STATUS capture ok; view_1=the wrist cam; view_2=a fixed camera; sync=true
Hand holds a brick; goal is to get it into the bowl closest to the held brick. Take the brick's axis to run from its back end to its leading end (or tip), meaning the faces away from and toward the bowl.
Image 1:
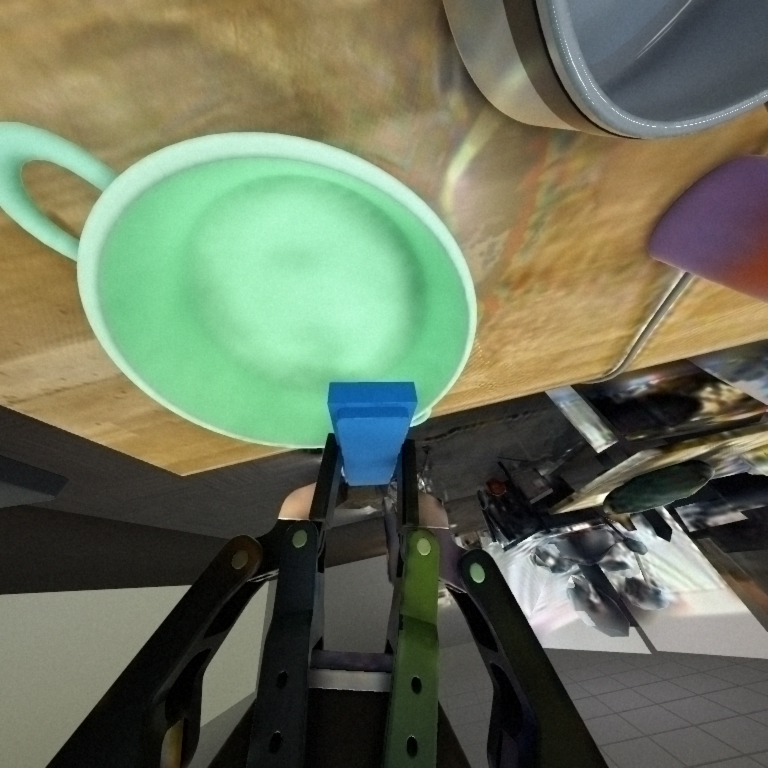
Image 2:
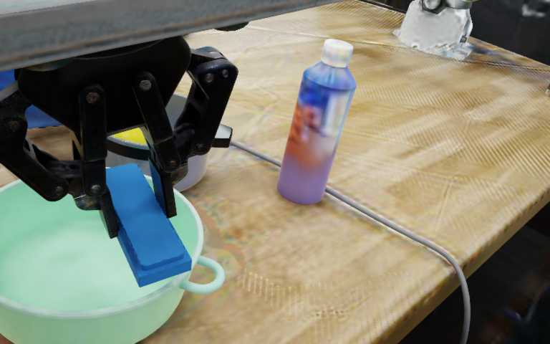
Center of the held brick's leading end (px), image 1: (369, 436)
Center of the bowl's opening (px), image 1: (319, 372)
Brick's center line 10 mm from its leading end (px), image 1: (370, 454)
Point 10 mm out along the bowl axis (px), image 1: (318, 387)
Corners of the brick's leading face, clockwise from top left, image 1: (329, 381), (414, 381), (390, 463), (345, 465)
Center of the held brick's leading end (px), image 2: (138, 224)
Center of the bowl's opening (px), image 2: (89, 226)
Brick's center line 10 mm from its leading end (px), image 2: (138, 213)
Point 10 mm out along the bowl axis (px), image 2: (89, 215)
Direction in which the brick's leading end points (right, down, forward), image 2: [-0.15, 0.77, 0.62]
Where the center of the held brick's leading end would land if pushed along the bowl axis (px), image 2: (137, 248)
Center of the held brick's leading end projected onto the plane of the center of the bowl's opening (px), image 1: (365, 406)
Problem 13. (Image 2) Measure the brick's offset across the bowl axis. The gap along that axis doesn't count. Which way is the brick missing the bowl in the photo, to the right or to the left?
It's missing it to the right.
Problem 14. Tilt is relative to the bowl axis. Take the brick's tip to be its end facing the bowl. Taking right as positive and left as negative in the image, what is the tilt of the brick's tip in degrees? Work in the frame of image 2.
4°
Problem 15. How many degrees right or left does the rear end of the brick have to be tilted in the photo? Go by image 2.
4° right.
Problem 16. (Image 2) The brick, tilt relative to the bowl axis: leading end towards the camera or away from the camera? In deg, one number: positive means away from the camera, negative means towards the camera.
6
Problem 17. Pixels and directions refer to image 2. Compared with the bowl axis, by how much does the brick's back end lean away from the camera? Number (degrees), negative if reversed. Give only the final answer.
-6
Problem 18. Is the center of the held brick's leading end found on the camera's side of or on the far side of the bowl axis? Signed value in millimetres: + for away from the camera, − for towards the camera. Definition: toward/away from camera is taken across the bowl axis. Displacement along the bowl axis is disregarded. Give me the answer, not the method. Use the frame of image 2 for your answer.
-22.9
